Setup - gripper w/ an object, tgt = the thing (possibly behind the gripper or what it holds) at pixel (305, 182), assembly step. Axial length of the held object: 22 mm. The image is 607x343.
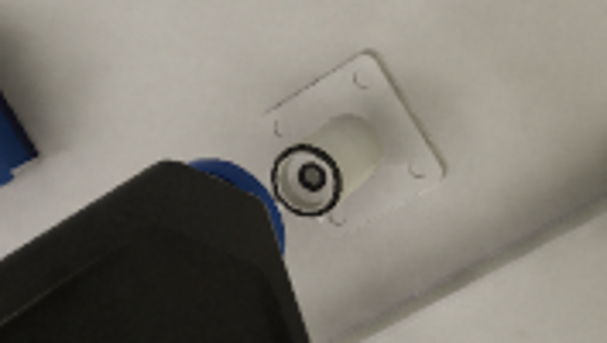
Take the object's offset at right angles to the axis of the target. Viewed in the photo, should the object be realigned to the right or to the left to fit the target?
Right
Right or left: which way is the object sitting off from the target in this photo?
left
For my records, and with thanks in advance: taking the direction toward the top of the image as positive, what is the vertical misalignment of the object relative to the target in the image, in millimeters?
+1.2 mm
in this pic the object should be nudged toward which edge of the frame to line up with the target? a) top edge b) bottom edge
b
